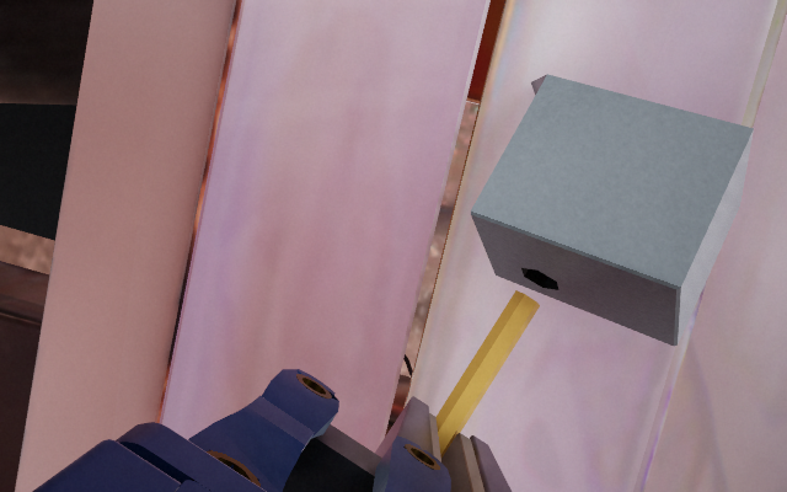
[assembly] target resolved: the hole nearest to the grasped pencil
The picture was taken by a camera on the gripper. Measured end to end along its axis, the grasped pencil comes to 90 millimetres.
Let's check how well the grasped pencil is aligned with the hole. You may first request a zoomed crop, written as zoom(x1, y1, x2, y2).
zoom(430, 260, 650, 480)
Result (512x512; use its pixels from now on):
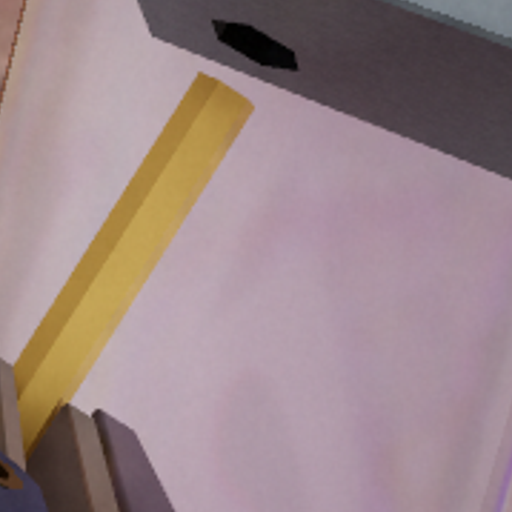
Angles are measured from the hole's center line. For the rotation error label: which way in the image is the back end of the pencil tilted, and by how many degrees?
Left, 5°
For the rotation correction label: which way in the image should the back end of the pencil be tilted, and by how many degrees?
Right, 5°
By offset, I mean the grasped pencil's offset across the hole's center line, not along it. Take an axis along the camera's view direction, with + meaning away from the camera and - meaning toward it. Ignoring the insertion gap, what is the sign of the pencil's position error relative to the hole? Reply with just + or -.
-
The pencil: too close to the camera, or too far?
Too close
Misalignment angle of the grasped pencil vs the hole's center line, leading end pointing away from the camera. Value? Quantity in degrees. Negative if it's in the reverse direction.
-11
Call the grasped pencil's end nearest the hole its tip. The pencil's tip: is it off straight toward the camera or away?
Toward, by 11°.
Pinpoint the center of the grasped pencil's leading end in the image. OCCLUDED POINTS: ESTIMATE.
[227, 89]
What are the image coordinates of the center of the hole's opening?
[255, 45]
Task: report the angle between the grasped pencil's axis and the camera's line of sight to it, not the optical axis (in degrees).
83
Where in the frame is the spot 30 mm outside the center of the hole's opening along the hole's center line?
[115, 316]
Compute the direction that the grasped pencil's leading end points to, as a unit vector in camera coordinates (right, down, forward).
[0.54, -0.84, 0.08]
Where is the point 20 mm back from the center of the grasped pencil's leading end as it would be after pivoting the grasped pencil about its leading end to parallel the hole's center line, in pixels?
[132, 272]
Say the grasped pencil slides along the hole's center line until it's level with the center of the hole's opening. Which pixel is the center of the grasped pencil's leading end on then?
[255, 35]
